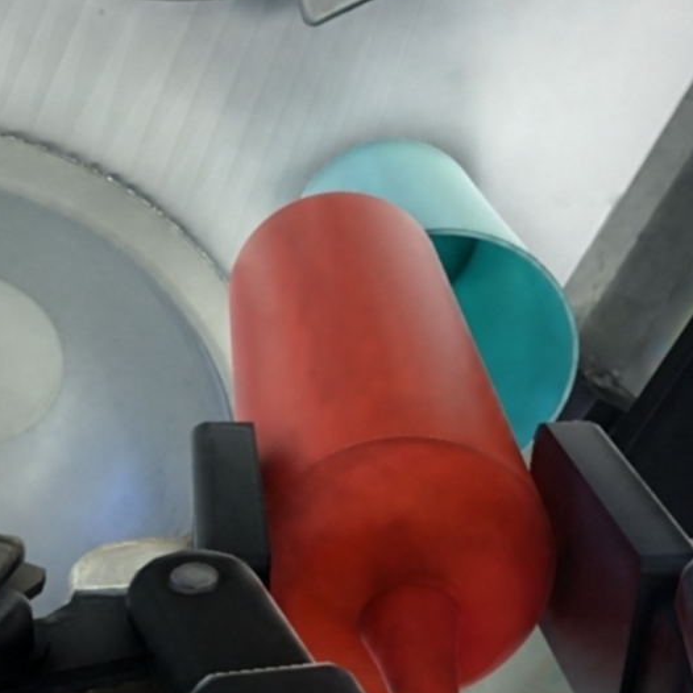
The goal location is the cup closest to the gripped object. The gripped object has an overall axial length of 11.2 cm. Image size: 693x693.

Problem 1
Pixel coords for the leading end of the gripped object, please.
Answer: (333, 289)
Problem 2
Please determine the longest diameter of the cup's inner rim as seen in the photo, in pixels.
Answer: 285 px
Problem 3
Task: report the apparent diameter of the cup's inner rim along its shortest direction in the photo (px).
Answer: 245 px
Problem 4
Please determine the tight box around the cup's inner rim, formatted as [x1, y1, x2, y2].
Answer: [290, 235, 571, 486]
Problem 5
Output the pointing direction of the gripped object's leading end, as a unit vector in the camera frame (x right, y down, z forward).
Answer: [0.06, -0.52, 0.85]
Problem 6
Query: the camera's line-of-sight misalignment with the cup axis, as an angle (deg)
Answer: 27 degrees
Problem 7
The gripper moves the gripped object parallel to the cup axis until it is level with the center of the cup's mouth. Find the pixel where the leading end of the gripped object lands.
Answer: (332, 285)
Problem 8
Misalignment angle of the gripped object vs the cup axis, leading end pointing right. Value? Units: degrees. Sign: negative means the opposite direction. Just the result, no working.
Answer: 0
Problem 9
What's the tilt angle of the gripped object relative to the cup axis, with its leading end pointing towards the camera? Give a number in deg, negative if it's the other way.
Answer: 0
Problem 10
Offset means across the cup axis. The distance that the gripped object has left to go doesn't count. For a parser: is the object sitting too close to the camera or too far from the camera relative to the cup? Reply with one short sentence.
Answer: It is too close to the camera.
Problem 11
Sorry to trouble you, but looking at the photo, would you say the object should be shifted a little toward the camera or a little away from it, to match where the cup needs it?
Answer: away
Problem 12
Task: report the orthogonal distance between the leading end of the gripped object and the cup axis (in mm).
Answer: 22.7 mm
